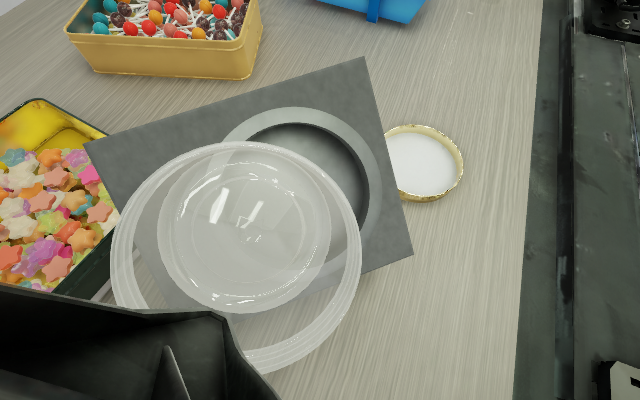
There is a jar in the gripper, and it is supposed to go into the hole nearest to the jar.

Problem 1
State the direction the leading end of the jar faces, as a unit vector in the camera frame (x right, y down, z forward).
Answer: [-0.22, -0.14, 0.97]
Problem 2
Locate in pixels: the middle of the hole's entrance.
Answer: (297, 200)
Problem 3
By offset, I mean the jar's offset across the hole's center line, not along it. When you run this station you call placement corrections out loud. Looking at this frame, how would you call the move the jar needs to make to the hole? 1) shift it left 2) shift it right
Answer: 2
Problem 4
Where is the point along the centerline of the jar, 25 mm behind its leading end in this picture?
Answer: (249, 244)
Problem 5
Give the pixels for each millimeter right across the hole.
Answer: 1.8
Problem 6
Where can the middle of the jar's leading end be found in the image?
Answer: (249, 230)
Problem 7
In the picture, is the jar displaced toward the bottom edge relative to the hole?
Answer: Yes
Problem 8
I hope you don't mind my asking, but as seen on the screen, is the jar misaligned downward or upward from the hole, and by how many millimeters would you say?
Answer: Downward, 12.6 mm
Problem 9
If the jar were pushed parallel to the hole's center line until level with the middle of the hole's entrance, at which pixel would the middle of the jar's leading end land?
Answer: (251, 224)
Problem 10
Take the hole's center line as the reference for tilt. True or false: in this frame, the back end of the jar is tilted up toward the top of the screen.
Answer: True
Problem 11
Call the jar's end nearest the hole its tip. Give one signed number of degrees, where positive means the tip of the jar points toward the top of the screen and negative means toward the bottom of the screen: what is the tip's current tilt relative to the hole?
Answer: -4
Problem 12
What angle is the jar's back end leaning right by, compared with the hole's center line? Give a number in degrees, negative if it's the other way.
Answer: 3
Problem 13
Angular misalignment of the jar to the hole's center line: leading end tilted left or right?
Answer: left
